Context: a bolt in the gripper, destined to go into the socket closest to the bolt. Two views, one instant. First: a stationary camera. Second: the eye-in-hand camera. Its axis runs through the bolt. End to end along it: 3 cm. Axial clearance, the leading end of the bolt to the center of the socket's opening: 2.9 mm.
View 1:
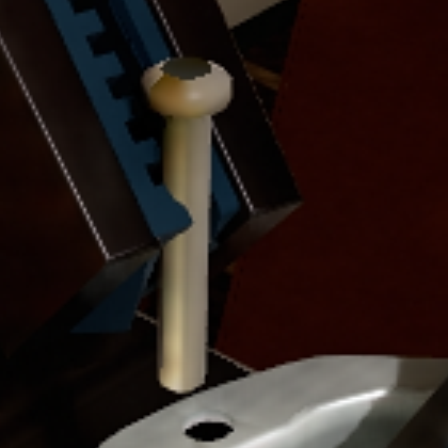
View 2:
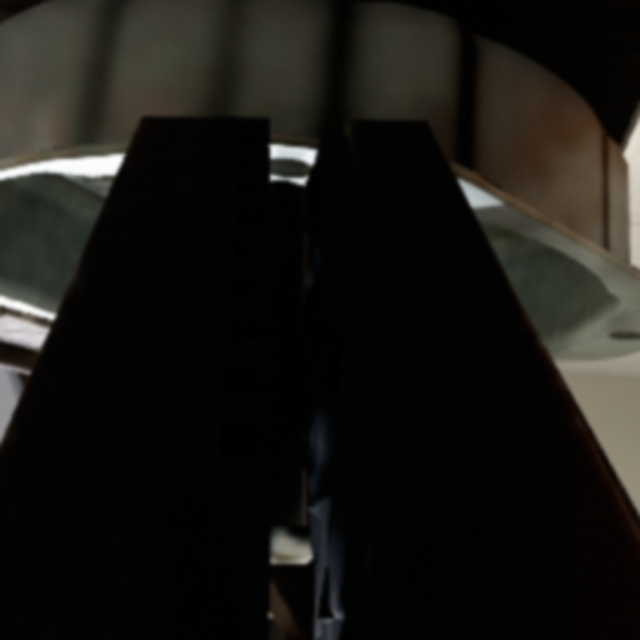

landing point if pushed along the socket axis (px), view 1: (183, 410)

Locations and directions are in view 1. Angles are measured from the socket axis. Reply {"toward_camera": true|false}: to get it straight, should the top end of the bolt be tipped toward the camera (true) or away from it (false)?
{"toward_camera": true}

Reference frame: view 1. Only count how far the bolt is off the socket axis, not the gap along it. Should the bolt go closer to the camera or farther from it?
Closer

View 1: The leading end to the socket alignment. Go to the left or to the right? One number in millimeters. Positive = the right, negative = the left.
+2.1
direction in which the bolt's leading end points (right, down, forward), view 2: [0.01, -0.97, 0.23]
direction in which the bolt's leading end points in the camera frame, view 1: [-0.01, 0.81, 0.59]
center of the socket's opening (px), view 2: (287, 168)
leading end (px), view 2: (281, 185)
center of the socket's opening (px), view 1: (208, 425)
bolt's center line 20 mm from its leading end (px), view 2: (279, 428)
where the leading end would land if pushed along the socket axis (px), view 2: (284, 153)
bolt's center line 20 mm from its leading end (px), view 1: (184, 179)
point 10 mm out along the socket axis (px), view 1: (201, 331)
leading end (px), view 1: (181, 383)
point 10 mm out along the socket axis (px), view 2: (275, 279)

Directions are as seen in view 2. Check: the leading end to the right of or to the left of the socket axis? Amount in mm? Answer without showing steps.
0.4 mm left
